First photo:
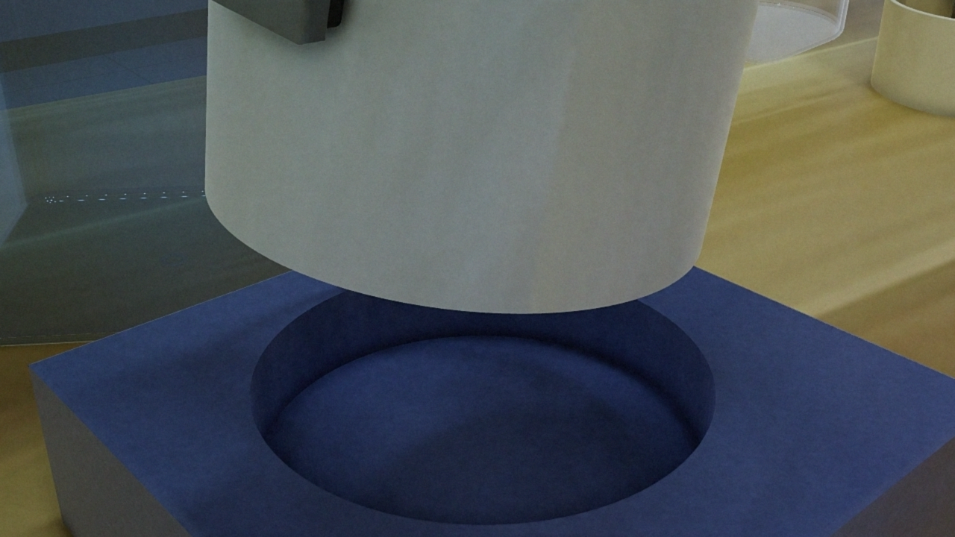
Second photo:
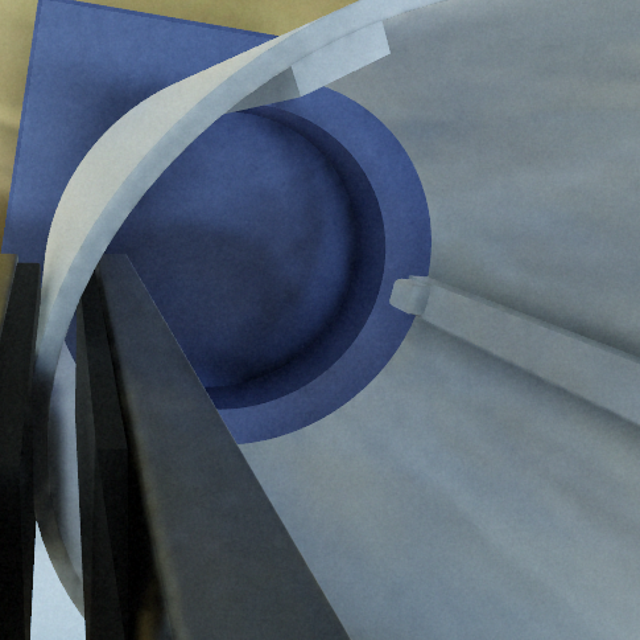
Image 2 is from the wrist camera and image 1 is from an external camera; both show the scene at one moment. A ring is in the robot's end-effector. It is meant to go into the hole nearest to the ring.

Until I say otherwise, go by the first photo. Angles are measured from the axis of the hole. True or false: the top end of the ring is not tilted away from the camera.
False

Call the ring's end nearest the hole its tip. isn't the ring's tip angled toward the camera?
yes

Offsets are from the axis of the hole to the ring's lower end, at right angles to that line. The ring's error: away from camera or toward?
Toward the camera.

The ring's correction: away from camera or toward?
Away from the camera.

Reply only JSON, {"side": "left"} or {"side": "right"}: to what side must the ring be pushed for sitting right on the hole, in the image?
{"side": "right"}

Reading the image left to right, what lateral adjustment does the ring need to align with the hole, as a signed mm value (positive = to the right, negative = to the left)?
+4.4 mm

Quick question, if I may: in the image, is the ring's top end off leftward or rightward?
It is off 7° rightward.
